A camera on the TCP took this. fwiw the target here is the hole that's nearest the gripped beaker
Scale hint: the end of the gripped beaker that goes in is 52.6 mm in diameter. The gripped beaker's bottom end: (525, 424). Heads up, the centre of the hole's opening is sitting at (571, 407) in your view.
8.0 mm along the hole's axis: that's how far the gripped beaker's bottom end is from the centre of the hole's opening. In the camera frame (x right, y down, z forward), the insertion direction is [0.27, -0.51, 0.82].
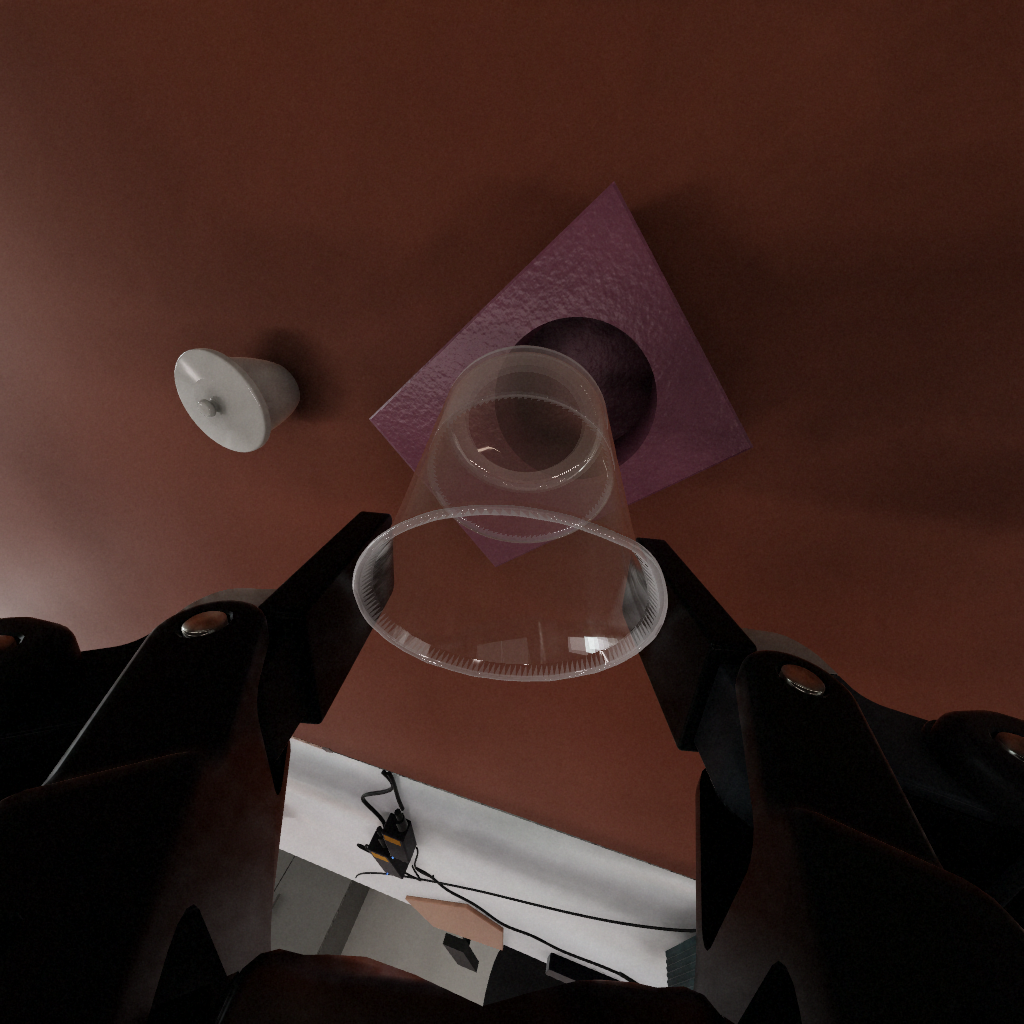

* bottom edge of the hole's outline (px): (564, 479)
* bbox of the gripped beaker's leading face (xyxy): [447, 344, 605, 484]
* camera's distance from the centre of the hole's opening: 13.0 cm
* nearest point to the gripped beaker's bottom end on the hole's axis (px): (567, 414)
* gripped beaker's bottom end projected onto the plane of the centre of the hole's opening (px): (530, 417)
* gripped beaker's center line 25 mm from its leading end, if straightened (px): (503, 452)

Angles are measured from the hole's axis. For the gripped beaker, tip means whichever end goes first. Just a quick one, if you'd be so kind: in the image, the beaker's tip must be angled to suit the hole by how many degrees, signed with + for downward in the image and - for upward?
+12°

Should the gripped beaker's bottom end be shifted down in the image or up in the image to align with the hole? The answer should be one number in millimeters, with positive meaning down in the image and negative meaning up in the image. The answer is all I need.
-4.5

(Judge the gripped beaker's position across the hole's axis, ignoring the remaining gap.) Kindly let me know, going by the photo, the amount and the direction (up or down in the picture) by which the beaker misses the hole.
Down, 4.5 mm

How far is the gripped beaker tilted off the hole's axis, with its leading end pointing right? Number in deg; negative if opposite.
-11

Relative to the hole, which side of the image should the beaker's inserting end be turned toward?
Right
